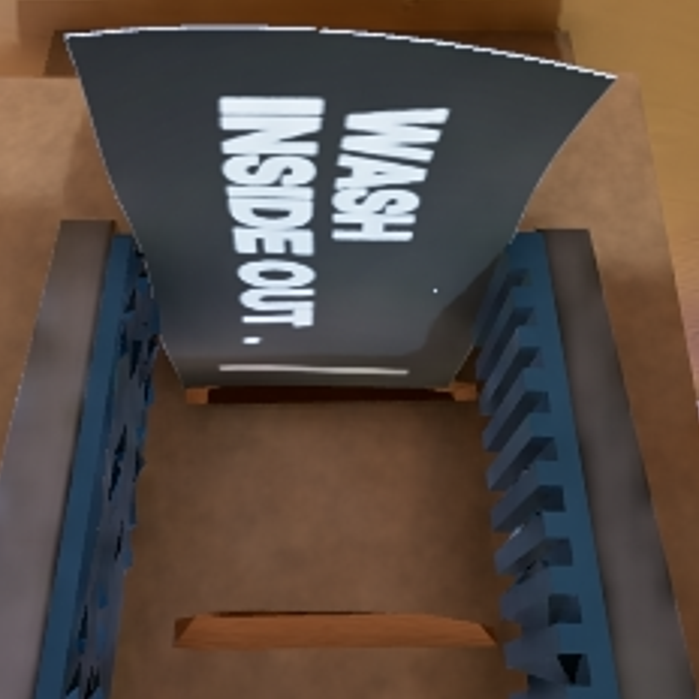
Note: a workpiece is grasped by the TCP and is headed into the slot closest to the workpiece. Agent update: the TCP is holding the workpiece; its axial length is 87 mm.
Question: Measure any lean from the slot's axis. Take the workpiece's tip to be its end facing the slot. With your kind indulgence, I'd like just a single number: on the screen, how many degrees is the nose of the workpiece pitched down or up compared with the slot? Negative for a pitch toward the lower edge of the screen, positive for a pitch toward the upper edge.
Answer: -12°
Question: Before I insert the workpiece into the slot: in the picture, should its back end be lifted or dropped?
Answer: Dropped
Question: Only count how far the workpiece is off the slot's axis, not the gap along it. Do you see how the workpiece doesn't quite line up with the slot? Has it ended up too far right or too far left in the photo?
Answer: It's ended up too far left.
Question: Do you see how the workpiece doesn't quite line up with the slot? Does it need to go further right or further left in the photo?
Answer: It needs to go further right.
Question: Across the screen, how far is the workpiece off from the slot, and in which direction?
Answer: 2.3 mm to the left
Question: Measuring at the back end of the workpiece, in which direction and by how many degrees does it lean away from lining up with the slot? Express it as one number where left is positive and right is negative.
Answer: -2°
